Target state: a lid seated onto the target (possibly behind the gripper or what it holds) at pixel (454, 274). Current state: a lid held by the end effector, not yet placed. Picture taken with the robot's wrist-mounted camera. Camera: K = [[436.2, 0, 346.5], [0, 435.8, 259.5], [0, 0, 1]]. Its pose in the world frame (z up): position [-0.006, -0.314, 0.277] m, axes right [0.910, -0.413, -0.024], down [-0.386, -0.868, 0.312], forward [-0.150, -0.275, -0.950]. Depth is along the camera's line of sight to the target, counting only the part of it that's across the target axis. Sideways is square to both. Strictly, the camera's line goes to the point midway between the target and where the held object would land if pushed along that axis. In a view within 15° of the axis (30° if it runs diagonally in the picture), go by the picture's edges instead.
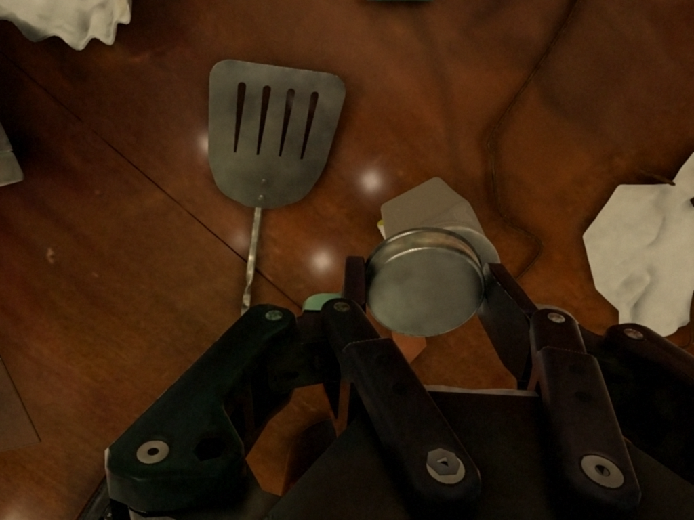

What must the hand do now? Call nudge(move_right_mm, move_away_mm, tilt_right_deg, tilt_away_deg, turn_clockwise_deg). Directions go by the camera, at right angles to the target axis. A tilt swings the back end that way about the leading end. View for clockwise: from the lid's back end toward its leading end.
nudge(11.9, 12.5, 8, -16, 0)
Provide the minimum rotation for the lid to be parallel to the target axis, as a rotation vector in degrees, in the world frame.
[-16, 7, 0]
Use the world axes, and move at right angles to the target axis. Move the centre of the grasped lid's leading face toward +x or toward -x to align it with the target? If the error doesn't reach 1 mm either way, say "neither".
+x
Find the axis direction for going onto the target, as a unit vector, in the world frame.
[0.00, 0.00, -1.00]
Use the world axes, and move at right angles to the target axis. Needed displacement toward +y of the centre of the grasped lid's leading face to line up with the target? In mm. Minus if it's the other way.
-11.7
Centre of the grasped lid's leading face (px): x=421, y=276
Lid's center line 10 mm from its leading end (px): x=424, y=293
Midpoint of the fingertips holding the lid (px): x=418, y=279
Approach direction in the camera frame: [0.02, -0.31, 0.95]
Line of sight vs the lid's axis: 39 deg
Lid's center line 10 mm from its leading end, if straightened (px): x=425, y=286
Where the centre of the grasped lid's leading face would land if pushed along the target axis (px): x=415, y=261
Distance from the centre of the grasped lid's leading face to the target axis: 17.2 mm
